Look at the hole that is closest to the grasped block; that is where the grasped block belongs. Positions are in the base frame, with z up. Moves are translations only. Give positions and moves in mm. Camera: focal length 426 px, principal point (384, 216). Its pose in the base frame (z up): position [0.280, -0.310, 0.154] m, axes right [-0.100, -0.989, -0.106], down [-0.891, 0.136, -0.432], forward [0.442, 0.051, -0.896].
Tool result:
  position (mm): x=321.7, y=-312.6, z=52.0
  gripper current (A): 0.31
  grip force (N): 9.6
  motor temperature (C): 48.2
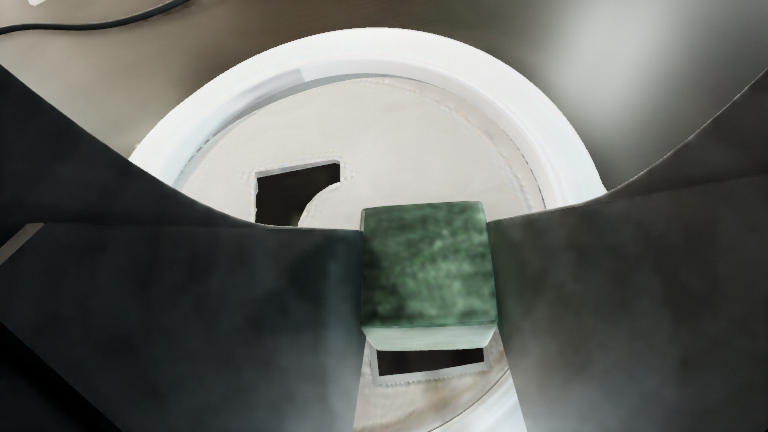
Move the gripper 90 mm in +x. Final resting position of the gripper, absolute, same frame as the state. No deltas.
x=411.7, y=-312.6, z=52.0
